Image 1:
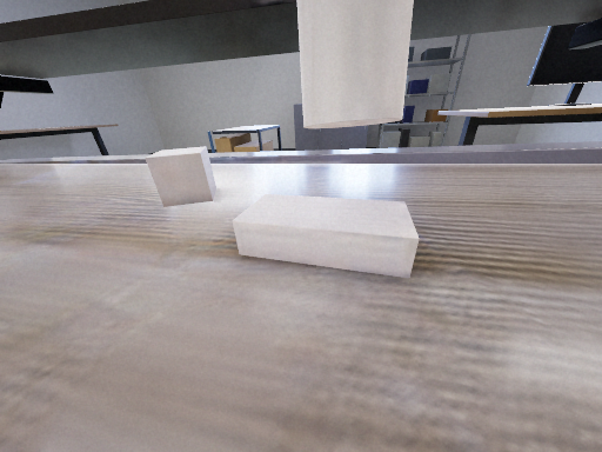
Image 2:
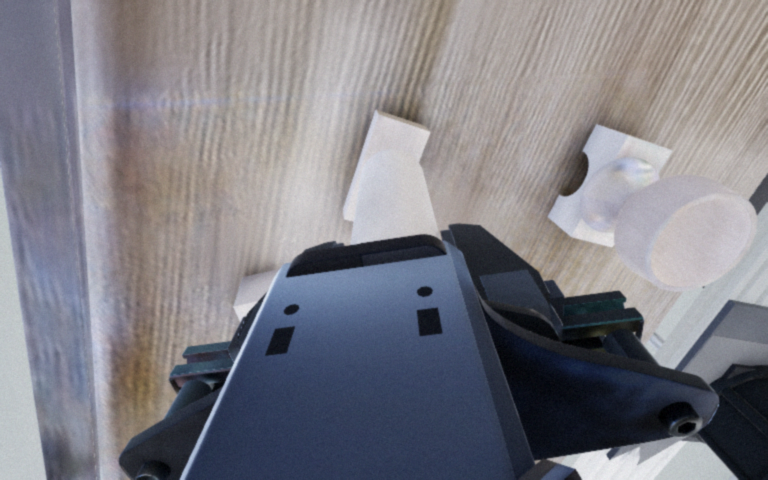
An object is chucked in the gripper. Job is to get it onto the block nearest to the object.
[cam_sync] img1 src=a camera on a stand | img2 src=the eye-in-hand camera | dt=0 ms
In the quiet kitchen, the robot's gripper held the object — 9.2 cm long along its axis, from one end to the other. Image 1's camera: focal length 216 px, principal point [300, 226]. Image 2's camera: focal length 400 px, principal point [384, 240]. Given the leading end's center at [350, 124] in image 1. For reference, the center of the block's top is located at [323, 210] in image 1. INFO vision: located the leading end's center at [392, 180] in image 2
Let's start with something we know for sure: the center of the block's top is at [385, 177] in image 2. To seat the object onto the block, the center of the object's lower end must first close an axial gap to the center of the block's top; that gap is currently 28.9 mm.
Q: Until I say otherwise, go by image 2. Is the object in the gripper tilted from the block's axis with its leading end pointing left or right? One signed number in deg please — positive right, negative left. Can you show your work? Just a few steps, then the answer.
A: Leading end at [392, 180]
50 mm back along its center line: [394, 229]
If it were straight, that would be at [410, 227]
The difference has a component of 15.5 px left
At about 2.8 px/mm, that's 15.5 / 2.8 = 5.5 mm
Its rear end leans asin(5.5 / 50) = 6° that way, so its leading end points right
=> 6
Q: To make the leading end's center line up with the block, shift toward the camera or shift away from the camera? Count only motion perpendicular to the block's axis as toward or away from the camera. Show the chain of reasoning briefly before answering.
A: Image 2: leading end at [392, 180], block at [385, 177]
Image 1: leading end at [350, 124], block at [323, 210]
Let g be the gap along the axis, d the offset away from image 2's camera, and s the offset to the right in image 2
s ≈ 2.6 mm
In image 2 it looks 2.2 mm out along the axis: 0.35 g + 0.94 d - 0.02 s = 2.2
In image 1 it looks 27.1 mm out along the axis: 0.92 g - 0.19 d - 0.35 s = 27.1
Solving: g = 28.7 mm, d = -8.3 mm
=> Away
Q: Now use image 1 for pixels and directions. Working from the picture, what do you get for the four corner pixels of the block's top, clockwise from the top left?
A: [230, 220], [265, 193], [405, 201], [420, 238]
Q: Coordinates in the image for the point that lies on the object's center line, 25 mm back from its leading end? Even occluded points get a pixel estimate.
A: [352, 24]
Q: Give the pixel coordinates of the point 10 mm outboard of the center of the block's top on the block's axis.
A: [323, 184]
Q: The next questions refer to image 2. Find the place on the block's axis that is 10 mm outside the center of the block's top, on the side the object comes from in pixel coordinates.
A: [387, 183]
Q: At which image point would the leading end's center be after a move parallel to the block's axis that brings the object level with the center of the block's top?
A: [385, 162]
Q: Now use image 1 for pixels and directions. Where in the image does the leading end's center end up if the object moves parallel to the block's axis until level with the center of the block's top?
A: [345, 208]
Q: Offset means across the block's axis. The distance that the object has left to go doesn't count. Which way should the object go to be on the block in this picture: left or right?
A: left
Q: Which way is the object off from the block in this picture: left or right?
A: right
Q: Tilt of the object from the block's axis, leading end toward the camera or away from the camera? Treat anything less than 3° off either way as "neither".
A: Toward
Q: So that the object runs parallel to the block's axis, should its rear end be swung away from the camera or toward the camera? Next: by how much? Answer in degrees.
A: Toward, 6°
